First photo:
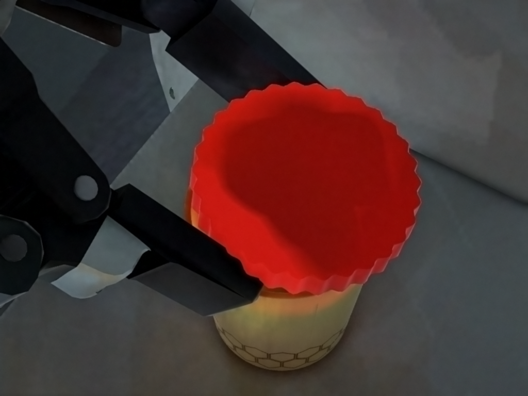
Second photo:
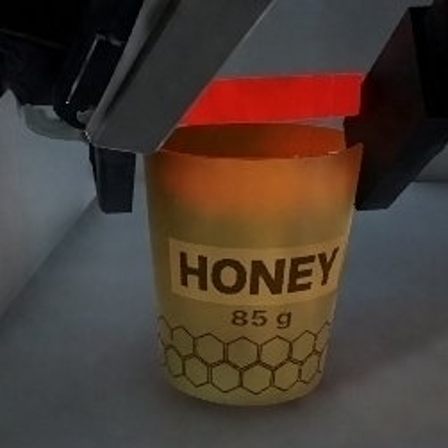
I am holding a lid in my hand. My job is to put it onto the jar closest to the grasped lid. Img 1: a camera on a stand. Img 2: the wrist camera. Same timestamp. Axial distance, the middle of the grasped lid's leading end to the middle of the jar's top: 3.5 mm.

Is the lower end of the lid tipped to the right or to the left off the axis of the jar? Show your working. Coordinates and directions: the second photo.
Lower end at [234, 118]
10 mm back along its center line: [235, 68]
If it were straight, that would be at [236, 68]
The difference has a component of 1.6 px to the left
At about 4.99 px/mm, that's 1.6 / 4.99 = 0.3 mm
Its tail end leans asin(0.3 / 10) = 2° that way, so its lower end points to the right
Answer: Right
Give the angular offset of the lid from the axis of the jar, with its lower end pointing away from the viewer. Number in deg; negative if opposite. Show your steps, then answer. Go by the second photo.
If it were straight, the lid would be seen about 82° from end-on
It's seen about 88° from end-on
Its tail end leans 88 - 82 = 6° away from the viewer, so its lower end points toward the viewer
Answer: -6
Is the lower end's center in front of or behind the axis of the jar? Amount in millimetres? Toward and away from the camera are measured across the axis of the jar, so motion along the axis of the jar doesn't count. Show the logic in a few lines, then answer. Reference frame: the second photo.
The second photo: lower end at [234, 118], jar at [251, 138]
The first photo: lower end at [303, 192], jar at [284, 207]
Let g be the gap along the axis, d the offset away from the second photo's camera, and s the offset to the right in the second photo
s ≈ -3.6 mm
In the second photo it looks 3.9 mm out along the axis: 0.99 g + 0.16 d = 3.9
In the first photo it looks 4.0 mm across the axis (right is positive): 0.88 d - 0.47 s = 4.0
Solving: g = 3.5 mm, d = 2.6 mm
Answer: 2.6 mm behind
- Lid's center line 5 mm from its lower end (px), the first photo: [306, 180]
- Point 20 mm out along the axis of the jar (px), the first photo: [286, 157]
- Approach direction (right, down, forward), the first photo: [0.00, 0.53, 0.85]
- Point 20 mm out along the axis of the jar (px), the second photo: [256, 34]
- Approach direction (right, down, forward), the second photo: [0.03, 0.92, 0.40]
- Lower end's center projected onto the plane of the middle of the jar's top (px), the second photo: [234, 135]
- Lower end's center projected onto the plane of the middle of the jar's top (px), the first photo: [302, 200]
